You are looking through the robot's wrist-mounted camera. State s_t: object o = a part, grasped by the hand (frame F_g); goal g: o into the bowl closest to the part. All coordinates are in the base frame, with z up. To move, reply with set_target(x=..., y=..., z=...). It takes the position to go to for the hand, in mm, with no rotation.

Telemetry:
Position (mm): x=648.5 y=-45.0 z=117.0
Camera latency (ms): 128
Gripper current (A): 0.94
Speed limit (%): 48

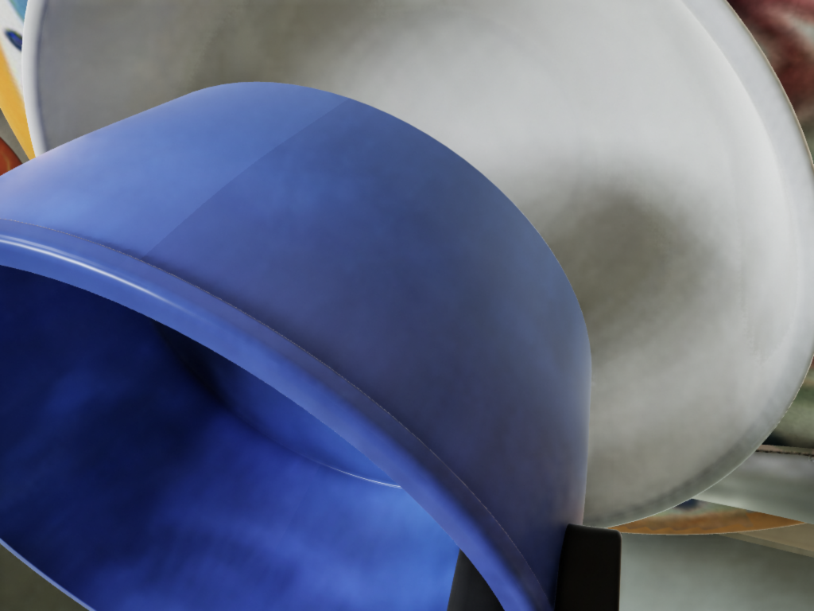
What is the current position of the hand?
x=648.5 y=-45.0 z=117.0
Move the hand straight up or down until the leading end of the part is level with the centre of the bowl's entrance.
set_target(x=648.5, y=-45.0, z=112.1)
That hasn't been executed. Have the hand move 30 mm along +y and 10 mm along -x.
set_target(x=638.5, y=-15.0, z=117.0)
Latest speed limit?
48%
